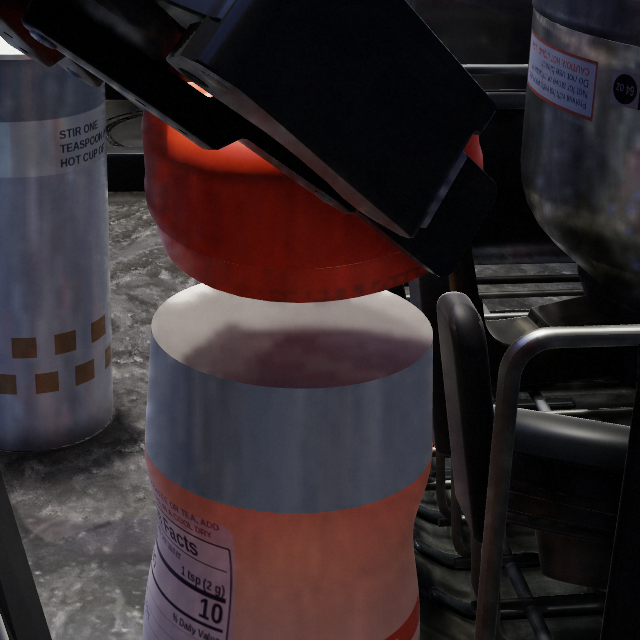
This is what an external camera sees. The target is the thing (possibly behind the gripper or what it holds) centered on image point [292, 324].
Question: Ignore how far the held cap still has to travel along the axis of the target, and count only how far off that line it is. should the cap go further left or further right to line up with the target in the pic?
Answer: further left
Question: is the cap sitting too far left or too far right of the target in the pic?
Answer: too far right
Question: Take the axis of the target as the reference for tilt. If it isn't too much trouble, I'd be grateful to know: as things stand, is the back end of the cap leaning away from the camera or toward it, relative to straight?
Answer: Toward
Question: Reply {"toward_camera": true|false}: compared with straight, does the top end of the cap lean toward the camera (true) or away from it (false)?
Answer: {"toward_camera": true}
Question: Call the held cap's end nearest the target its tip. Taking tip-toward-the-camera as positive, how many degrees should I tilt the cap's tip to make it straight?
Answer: 11 degrees
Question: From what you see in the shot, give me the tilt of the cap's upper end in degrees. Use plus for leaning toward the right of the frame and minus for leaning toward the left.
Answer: -6°
